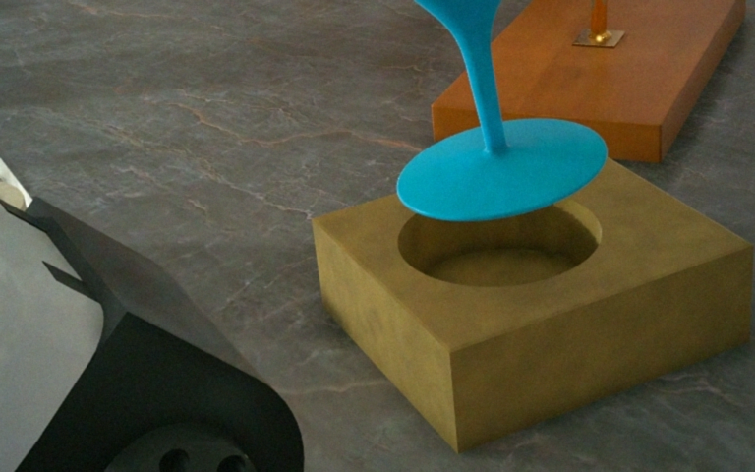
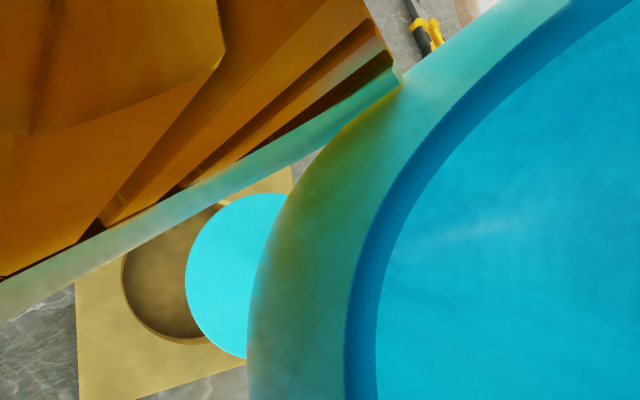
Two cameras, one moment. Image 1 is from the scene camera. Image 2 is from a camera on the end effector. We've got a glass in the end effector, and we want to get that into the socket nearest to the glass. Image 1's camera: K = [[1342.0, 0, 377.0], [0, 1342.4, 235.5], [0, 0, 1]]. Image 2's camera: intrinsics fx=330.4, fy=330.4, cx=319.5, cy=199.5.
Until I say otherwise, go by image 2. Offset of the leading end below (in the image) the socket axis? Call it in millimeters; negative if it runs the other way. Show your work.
Leading end at (272, 272), socket at (205, 266)
Gap along the axis ≈ 39.7 mm
Pushed straight in, it lands at (248, 276)
Its miss has a component of 9.3 px toward the bottom of the picture
Scale that way ≈ 1.85 px/mm
Offset = 9.3 / 1.85 = 5.0 mm
Final answer: +5.0
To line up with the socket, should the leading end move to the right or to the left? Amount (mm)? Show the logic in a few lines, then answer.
Leading end at (272, 272), socket at (205, 266)
Gap along the axis ≈ 39.7 mm
Pushed straight in, it lands at (248, 276)
Its miss has a component of 43.8 px to the right
Scale that way ≈ 1.82 px/mm
Offset = 43.8 / 1.82 = 24.1 mm
Final answer: left, 24.1 mm
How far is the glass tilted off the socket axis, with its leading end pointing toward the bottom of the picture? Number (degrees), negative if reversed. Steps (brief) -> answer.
Leading end at (272, 272)
50 mm back along its center line: (318, 283)
If it were straight, that would be at (323, 264)
The difference has a component of 19.4 px toward the bottom of the picture
At about 3.05 px/mm, that's 19.4 / 3.05 = 6.4 mm
Its tail end leans asin(6.4 / 50) = 7° that way, so its leading end points toward the top of the picture
Final answer: -7
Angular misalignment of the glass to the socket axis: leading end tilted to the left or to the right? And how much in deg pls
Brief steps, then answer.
Leading end at (272, 272)
50 mm back along its center line: (318, 283)
If it were straight, that would be at (323, 264)
The difference has a component of 4.8 px to the left
At about 2.63 px/mm, that's 4.8 / 2.63 = 1.8 mm
Its tail end leans asin(1.8 / 50) = 2° that way, so its leading end points to the right
Final answer: right, 2°
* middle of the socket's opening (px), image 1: (498, 234)
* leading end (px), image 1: (501, 169)
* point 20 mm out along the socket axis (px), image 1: (495, 188)
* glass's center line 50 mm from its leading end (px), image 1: (473, 39)
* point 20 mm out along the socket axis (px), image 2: (212, 263)
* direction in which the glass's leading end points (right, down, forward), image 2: [-0.43, 0.12, 0.89]
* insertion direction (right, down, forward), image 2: [-0.47, 0.24, 0.85]
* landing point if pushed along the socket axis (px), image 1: (506, 265)
